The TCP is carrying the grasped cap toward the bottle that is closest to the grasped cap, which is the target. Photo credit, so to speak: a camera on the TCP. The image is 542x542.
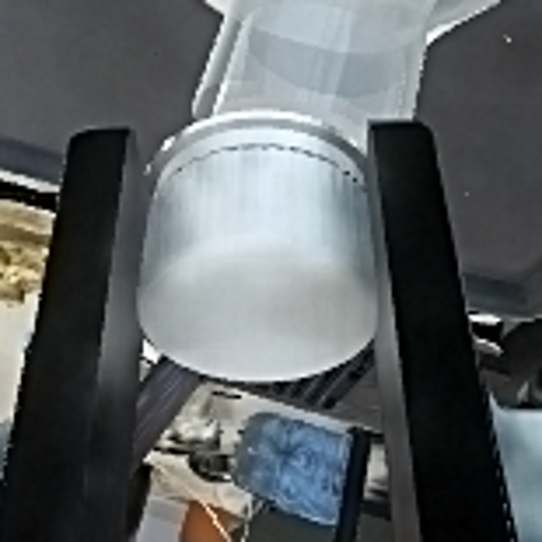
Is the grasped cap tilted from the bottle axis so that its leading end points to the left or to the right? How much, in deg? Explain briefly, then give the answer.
Leading end at x=262, y=189
10 mm back along its center line: x=260, y=265
If it were straight, that would be at x=238, y=274
The difference has a component of 19.1 px to the right
At about 9.24 px/mm, that's 19.1 / 9.24 = 2.1 mm
Its back end leans asin(2.1 / 10) = 12° that way, so its leading end points to the left
Answer: Left, 12°
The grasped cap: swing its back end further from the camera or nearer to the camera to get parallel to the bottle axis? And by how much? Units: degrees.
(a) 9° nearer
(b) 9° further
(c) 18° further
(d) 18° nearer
c
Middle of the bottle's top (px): x=298, y=145
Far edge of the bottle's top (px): x=288, y=180
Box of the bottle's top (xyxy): [210, 97, 389, 187]
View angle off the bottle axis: 65°
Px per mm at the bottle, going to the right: 8.3
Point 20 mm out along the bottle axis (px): x=254, y=314
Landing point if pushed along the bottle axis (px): x=275, y=139
